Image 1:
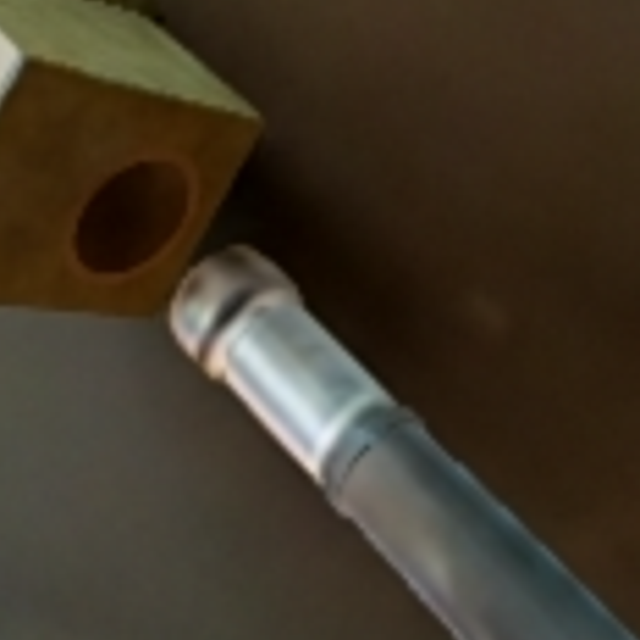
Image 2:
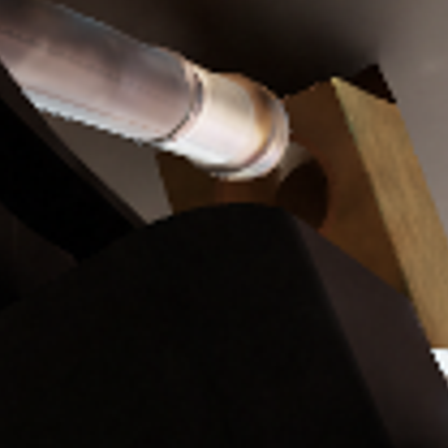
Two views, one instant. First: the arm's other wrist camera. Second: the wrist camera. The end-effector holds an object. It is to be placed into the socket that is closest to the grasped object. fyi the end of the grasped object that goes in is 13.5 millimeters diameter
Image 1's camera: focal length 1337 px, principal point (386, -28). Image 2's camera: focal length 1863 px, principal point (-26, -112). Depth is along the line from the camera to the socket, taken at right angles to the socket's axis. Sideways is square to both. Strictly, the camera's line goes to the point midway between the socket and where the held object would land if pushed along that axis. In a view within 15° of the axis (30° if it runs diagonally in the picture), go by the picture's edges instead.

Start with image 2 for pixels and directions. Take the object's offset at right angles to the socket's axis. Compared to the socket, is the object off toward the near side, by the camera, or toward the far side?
Toward the far side, 3 mm.
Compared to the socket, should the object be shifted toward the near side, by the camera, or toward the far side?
Toward the near side, 3 mm.
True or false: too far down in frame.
False
